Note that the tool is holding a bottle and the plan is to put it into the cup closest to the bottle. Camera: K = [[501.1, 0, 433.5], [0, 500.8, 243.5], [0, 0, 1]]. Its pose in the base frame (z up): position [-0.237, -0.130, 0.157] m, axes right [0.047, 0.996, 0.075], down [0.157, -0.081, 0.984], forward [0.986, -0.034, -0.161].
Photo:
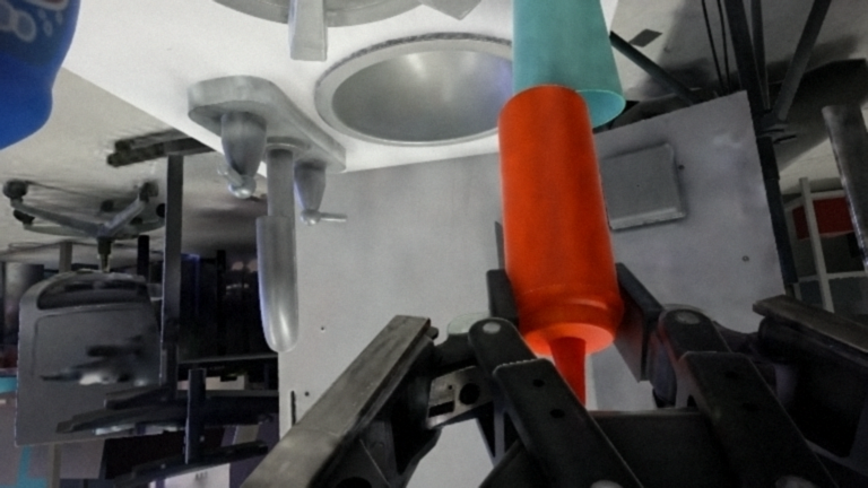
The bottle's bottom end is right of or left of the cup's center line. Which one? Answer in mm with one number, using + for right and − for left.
-10
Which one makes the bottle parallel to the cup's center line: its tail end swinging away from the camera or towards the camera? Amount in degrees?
24° away
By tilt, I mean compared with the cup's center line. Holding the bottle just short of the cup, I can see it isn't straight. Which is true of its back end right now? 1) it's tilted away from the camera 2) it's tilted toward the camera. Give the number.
2
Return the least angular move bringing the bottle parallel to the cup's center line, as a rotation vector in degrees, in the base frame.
[-5, 23, 0]
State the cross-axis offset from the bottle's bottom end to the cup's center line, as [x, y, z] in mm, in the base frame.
[25.0, 16.7, 0.0]
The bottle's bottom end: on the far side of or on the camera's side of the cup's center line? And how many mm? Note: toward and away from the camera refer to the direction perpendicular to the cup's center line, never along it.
28 mm to the camera's side
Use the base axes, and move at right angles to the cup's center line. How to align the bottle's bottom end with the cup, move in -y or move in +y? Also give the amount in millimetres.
17 mm +y
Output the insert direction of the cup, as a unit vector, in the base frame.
[0.00, 0.00, -1.00]
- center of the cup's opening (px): (567, 115)
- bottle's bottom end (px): (542, 118)
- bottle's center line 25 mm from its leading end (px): (547, 167)
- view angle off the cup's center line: 68°
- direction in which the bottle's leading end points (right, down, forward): [0.04, -0.85, 0.53]
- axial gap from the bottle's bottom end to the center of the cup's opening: 11 mm
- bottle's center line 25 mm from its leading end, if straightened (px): (549, 179)
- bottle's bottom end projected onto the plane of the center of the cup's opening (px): (539, 93)
